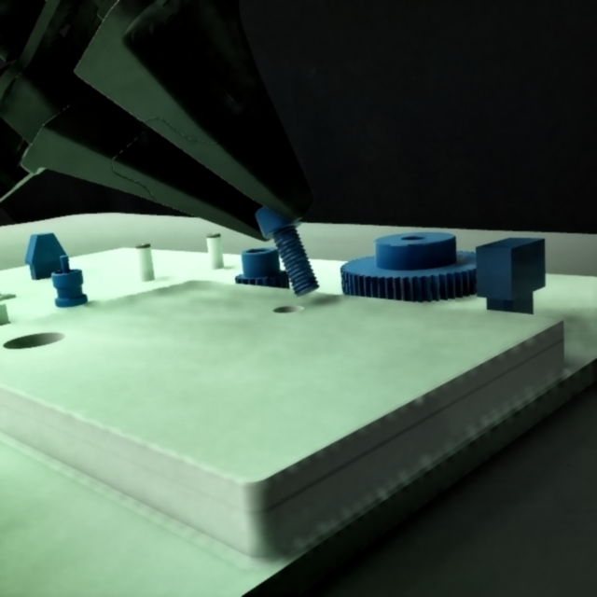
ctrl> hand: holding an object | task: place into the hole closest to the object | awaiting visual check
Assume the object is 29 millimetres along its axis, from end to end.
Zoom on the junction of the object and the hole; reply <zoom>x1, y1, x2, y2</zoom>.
<zoom>210, 190, 350, 330</zoom>
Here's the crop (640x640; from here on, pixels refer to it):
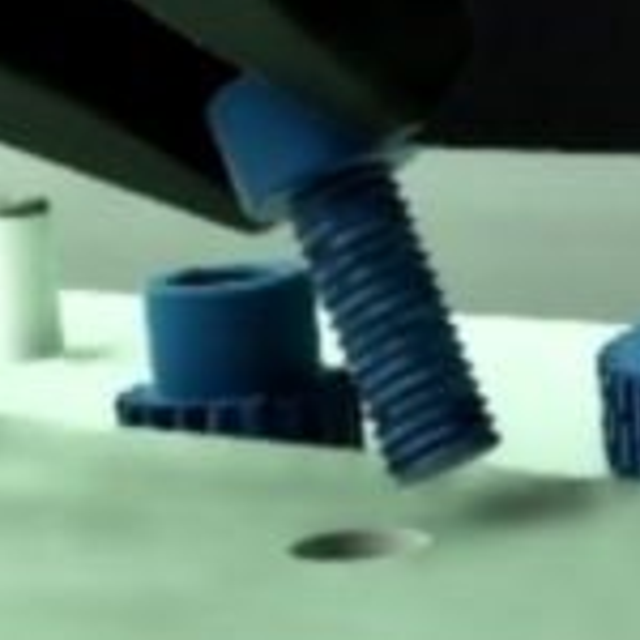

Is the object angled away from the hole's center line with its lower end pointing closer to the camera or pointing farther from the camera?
closer

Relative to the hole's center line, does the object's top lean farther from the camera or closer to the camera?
farther

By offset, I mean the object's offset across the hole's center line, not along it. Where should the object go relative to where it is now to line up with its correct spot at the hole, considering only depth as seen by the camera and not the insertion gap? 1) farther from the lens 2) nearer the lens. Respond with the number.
2

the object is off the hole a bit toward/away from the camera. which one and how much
away, 5 mm

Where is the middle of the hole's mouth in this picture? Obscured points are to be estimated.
(359, 543)

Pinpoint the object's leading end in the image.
(448, 465)

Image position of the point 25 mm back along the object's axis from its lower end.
(309, 123)

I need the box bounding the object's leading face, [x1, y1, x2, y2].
[392, 441, 505, 489]

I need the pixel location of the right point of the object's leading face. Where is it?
(506, 442)

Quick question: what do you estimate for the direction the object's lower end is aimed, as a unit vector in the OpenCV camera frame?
[0.37, 0.92, -0.11]

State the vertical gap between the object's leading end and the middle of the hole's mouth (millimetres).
4 mm

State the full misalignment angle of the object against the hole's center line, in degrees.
25 deg
